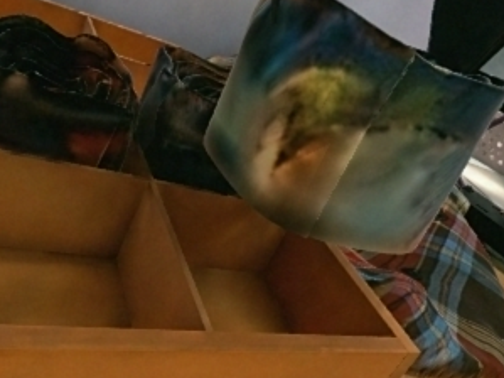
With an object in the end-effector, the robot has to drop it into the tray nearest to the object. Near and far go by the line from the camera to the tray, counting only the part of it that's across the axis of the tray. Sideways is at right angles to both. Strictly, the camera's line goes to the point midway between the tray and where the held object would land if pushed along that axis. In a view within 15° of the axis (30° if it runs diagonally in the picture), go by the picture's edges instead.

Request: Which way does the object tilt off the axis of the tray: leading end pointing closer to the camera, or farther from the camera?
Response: closer
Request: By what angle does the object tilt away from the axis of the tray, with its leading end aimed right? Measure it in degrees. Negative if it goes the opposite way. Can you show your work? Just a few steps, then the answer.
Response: Leading end at (305, 187)
50 mm back along its center line: (367, 65)
If it were straight, that would be at (373, 69)
The difference has a component of 7.4 px left
At about 2.93 px/mm, that's 7.4 / 2.93 = 2.5 mm
Its tail end leans asin(2.5 / 50) = 3° that way, so its leading end points right
=> 3
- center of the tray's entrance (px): (268, 255)
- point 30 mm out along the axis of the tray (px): (302, 195)
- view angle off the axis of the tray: 61°
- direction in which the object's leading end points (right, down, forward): [-0.38, 0.87, 0.32]
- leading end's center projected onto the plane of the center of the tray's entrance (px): (266, 254)
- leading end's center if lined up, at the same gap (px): (307, 188)
